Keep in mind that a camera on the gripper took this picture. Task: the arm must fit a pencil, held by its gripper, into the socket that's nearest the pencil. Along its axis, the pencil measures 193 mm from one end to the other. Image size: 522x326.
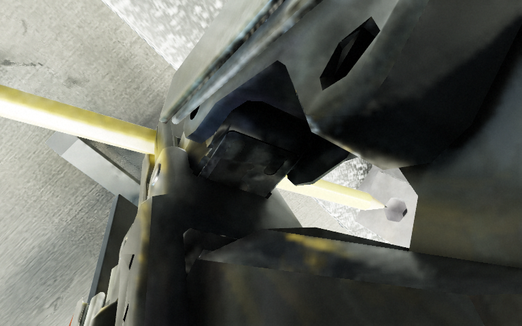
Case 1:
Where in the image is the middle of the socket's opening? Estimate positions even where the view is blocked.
(395, 209)
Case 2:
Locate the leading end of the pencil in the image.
(387, 207)
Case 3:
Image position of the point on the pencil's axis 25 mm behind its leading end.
(348, 196)
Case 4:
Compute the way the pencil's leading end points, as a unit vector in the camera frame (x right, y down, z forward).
[0.82, 0.24, 0.52]
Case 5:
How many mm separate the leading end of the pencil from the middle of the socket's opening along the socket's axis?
1.6 mm
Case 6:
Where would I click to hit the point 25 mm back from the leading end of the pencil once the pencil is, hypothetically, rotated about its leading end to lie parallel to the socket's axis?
(354, 197)
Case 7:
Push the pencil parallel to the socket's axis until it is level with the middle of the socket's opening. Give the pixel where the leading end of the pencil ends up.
(389, 208)
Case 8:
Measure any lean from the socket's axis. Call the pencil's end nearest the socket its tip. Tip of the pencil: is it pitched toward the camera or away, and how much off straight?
Toward, 7°
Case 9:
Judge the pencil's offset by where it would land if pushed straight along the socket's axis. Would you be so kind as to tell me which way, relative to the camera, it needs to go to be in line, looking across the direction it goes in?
Toward the camera
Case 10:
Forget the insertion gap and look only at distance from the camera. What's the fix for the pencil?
Move it toward the camera.
